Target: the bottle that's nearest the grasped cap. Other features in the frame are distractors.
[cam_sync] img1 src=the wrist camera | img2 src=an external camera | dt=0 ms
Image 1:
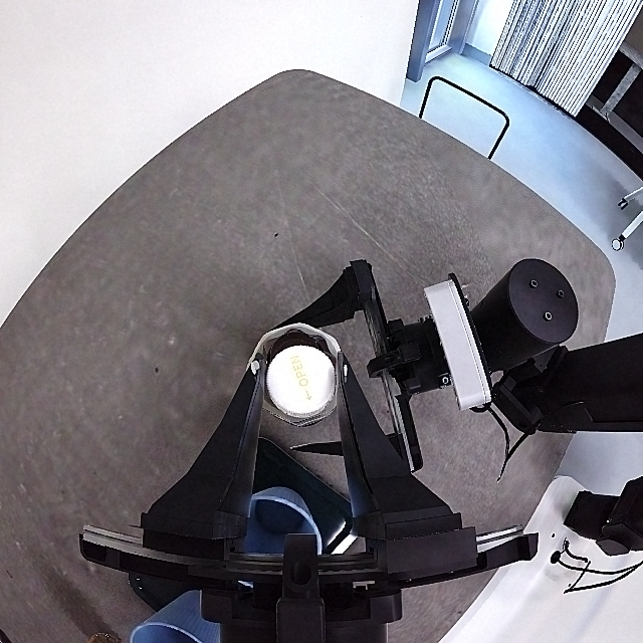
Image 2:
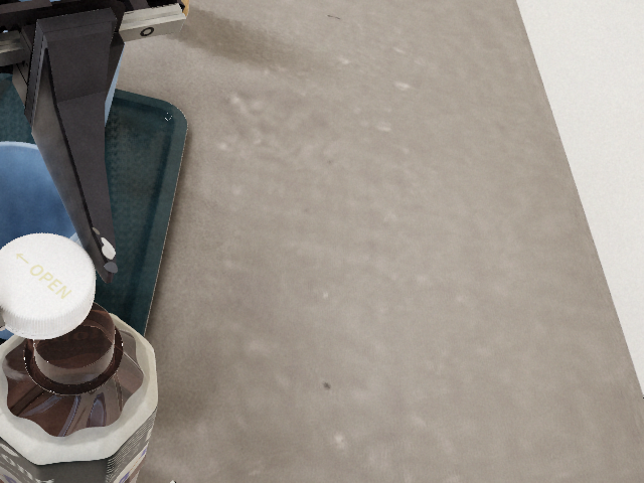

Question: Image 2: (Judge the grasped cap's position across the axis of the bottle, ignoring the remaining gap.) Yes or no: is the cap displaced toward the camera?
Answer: No

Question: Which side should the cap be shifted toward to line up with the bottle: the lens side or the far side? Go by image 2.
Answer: the lens side

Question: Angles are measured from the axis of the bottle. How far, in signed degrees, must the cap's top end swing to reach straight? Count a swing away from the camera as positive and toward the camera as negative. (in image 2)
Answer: +4°

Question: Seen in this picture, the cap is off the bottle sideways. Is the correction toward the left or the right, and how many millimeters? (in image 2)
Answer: Toward the right, 8.7 mm

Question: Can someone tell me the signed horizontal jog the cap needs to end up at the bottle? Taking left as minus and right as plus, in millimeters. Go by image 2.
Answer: +8.7 mm
